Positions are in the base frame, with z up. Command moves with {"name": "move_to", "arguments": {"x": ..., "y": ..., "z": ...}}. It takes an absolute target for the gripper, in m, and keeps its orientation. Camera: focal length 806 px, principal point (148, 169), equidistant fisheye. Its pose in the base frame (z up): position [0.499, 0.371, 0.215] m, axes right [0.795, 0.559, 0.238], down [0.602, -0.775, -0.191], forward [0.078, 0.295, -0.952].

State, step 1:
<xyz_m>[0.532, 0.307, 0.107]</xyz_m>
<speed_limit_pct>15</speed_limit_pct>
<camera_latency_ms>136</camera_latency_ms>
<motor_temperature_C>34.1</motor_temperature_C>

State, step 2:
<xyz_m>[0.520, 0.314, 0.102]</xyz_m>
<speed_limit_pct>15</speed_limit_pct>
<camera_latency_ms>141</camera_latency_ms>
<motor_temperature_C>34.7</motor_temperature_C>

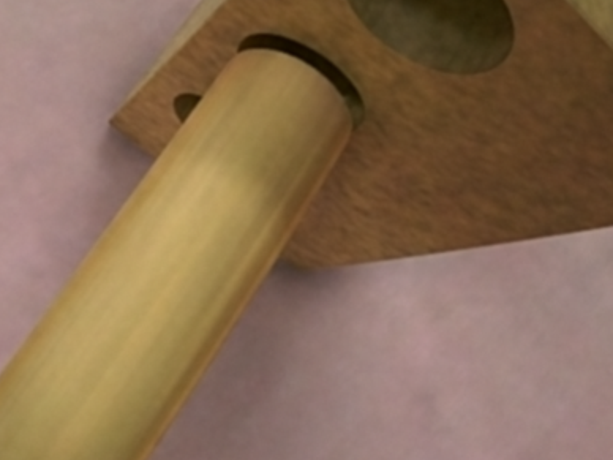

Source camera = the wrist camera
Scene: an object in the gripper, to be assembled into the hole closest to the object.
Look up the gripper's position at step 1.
[0.532, 0.307, 0.107]
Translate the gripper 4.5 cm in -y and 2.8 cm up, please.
{"name": "move_to", "arguments": {"x": 0.520, "y": 0.269, "z": 0.130}}
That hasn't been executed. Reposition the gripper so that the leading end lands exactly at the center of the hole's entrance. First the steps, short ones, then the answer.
Now at [0.520, 0.314, 0.102]
Move by [0.000, 0.003, 0.000]
x: 0.520 + 0.000 = 0.520
y: 0.314 + 0.003 = 0.317
z: 0.102 + 0.000 = 0.102
Final answer: {"name": "move_to", "arguments": {"x": 0.520, "y": 0.317, "z": 0.102}}
